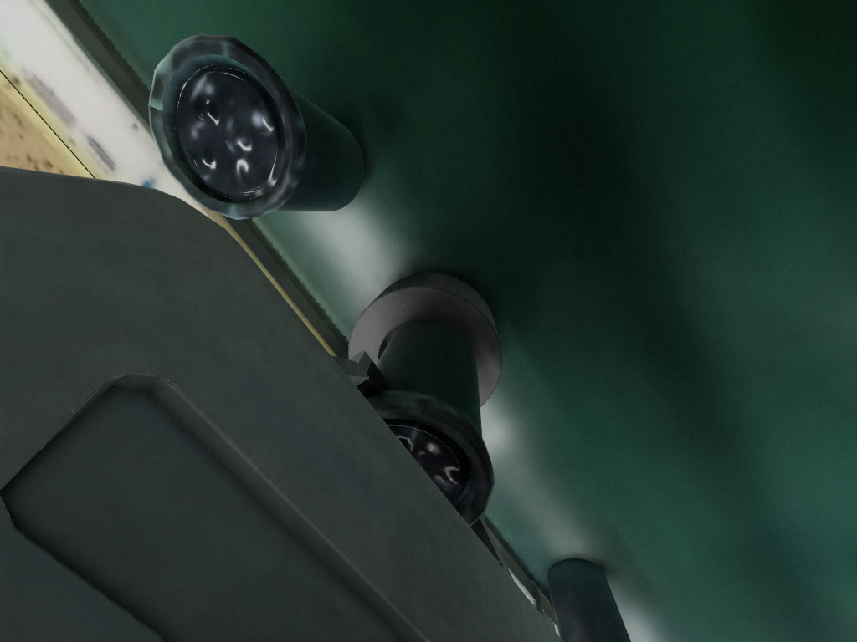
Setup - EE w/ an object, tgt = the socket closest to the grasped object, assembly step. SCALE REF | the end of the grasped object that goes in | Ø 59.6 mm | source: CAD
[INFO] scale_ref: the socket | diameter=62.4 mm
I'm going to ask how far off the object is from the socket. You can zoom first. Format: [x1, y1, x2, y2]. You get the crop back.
[340, 240, 570, 470]
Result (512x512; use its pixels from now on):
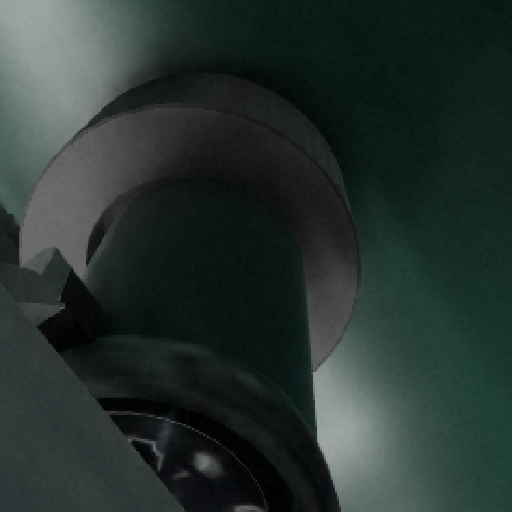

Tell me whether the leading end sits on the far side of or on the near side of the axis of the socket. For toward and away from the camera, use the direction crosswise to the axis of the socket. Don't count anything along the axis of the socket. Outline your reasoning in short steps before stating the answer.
Leading end at (203, 266), socket at (185, 272)
Gap along the axis ≈ 4.4 mm
Pushed straight in, it lands at (204, 260)
Its miss has a component of 16.8 px to the near side
Scale that way ≈ 2.92 px/mm
Offset = 16.8 / 2.92 = 5.8 mm
So: near side

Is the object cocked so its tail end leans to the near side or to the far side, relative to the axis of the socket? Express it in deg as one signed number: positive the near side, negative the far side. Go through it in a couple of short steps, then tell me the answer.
Leading end at (203, 266)
50 mm back along its center line: (179, 367)
If it were straight, that would be at (180, 367)
The difference has a component of 0.3 px to the far side
At about 3.67 px/mm, that's 0.3 / 3.67 = 0.1 mm
Its tail end leans asin(0.1 / 50) = 0° that way
So: 0
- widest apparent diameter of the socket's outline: 204 px
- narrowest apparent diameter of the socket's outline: 180 px
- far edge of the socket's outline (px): (164, 355)
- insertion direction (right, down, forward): [0.11, -0.34, 0.93]
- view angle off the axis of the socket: 29°
